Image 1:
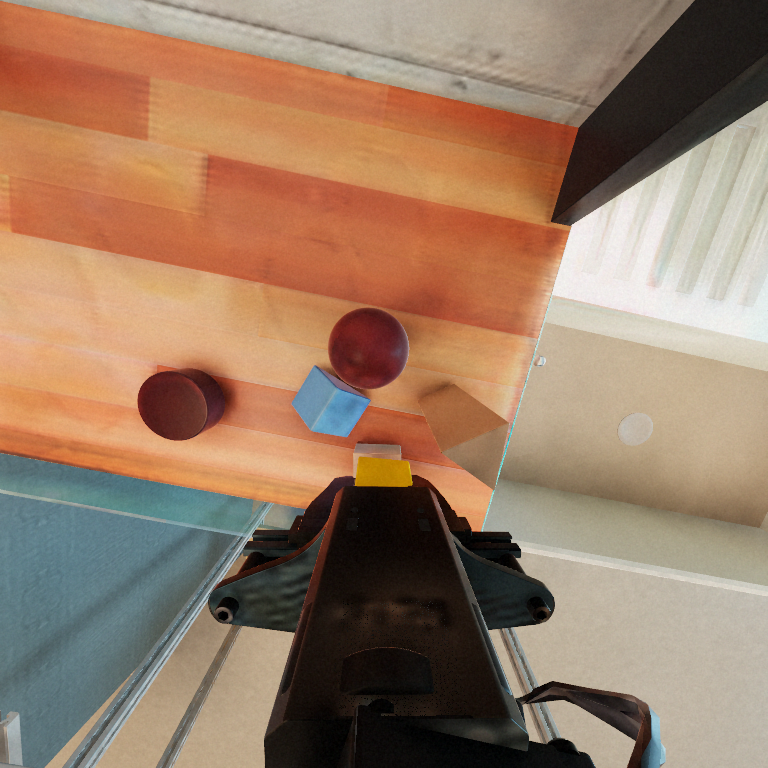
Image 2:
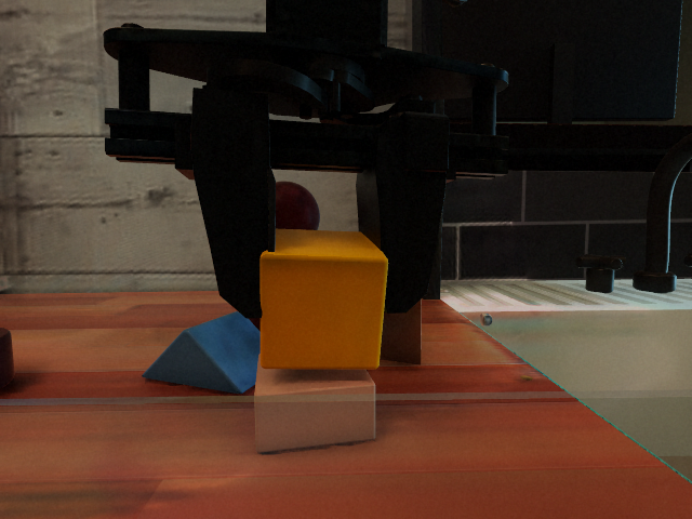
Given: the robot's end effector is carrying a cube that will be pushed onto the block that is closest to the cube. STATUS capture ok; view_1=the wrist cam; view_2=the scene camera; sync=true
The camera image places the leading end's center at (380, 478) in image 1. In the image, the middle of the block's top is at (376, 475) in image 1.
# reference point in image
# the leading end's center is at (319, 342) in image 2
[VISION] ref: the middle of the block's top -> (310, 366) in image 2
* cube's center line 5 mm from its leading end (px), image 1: (380, 484)
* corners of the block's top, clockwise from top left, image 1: (353, 452), (401, 454), (399, 498), (352, 496)
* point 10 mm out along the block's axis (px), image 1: (376, 485)
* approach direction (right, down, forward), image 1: [0.01, -0.18, 0.98]
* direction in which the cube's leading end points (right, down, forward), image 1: [-0.01, -0.36, 0.93]
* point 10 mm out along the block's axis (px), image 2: (310, 330)
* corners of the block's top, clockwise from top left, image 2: (258, 352), (352, 346), (376, 383), (253, 394)
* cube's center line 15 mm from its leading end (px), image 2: (321, 290)
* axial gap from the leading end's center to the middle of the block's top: 5.8 mm
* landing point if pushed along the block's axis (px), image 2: (319, 363)
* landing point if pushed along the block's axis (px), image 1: (381, 473)
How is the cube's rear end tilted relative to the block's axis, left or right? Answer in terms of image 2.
right
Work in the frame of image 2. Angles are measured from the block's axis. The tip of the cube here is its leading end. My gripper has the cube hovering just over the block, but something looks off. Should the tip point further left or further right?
Further right.
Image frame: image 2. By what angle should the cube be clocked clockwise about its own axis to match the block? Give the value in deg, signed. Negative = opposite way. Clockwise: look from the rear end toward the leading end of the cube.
-5.4
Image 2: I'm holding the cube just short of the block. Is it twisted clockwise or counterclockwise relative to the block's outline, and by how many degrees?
Clockwise, 5.4 degrees.
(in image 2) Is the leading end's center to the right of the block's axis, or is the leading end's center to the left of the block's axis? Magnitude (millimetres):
2.4 mm right
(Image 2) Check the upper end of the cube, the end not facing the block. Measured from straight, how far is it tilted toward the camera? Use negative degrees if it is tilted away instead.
10.6°
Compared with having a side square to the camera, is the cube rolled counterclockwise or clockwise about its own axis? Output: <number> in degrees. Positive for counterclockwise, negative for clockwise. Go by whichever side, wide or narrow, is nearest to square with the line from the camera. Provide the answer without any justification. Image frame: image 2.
2.3
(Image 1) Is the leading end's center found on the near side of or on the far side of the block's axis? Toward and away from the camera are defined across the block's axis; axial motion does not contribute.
near side
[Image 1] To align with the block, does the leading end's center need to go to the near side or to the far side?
far side
